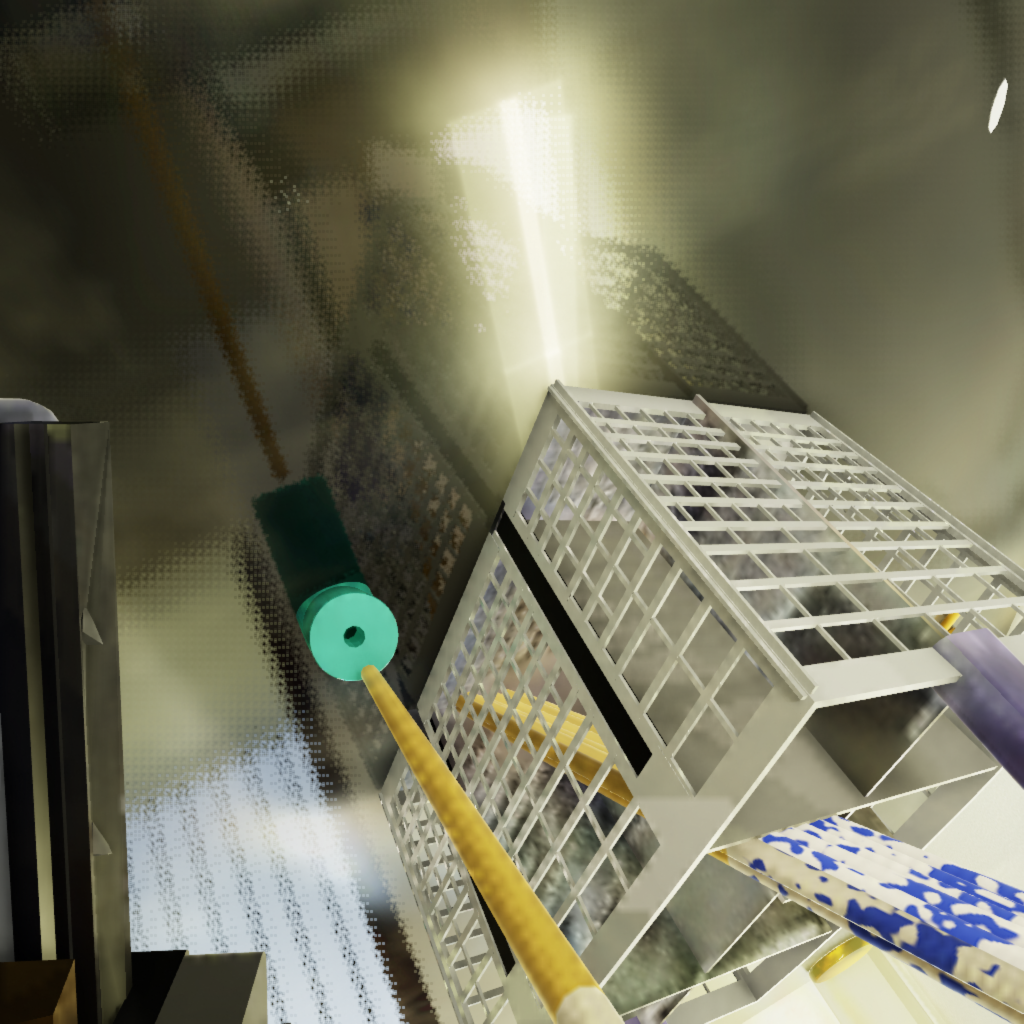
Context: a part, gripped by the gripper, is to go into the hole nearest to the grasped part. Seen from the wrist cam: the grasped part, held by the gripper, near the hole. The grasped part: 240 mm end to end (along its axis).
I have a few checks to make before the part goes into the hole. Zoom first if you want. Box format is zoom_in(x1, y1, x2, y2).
zoom_in(290, 590, 430, 730)
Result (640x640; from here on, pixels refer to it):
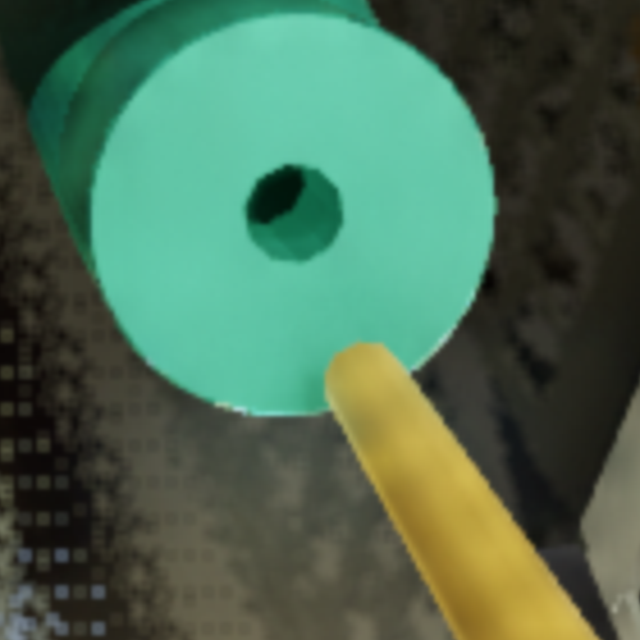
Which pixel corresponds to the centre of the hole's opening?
(294, 213)
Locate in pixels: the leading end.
(360, 375)
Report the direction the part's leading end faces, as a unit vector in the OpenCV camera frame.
[-0.33, -0.12, 0.94]
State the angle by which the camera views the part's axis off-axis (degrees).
20
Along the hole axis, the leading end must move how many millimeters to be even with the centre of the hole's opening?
Can't tell exactly from nearly end-on: about 0 to 27 mm. A look from the side would help.
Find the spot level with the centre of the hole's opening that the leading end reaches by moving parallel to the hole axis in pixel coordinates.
(352, 366)
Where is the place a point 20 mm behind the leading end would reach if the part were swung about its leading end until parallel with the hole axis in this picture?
(403, 426)
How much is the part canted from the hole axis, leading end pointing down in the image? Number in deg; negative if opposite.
-8
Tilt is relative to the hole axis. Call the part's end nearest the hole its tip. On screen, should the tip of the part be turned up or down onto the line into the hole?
down
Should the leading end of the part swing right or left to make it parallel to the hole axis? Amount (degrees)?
4° right
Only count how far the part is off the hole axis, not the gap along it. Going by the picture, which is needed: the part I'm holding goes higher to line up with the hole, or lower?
higher
